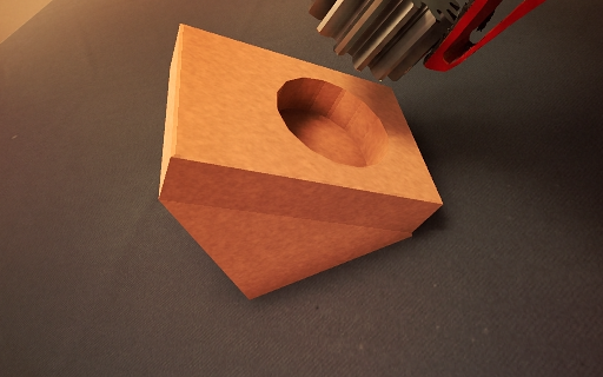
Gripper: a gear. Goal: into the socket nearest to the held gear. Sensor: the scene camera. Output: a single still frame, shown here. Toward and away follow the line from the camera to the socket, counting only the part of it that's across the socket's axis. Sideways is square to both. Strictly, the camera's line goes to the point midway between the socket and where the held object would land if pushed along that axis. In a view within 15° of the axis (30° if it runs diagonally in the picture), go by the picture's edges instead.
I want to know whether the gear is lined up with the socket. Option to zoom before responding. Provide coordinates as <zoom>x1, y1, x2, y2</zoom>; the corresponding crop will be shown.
<zoom>240, 0, 490, 250</zoom>
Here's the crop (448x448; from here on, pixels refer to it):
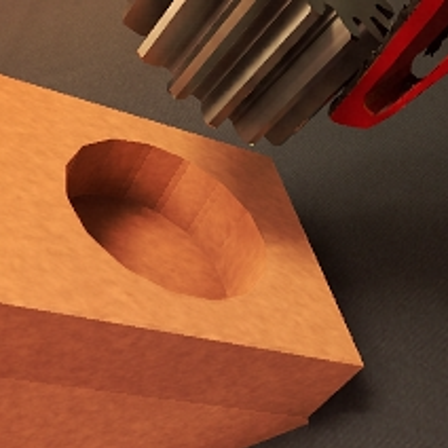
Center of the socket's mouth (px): [169, 213]
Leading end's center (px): [212, 59]
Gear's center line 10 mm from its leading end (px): [247, 18]
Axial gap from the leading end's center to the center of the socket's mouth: 21.7 mm
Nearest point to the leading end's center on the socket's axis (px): [227, 122]
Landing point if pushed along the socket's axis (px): [161, 149]
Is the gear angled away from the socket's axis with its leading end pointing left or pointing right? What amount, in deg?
Left, 10°
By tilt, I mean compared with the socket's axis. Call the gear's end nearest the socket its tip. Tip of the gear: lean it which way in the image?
Right
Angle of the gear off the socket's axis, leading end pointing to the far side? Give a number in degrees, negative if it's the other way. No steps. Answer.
+3
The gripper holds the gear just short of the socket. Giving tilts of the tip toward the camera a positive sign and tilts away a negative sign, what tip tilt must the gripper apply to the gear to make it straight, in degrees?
+3°
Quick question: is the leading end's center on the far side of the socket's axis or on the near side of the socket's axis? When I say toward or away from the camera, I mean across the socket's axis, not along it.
Far side
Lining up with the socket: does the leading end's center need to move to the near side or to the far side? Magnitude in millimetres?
Near side, 19.6 mm
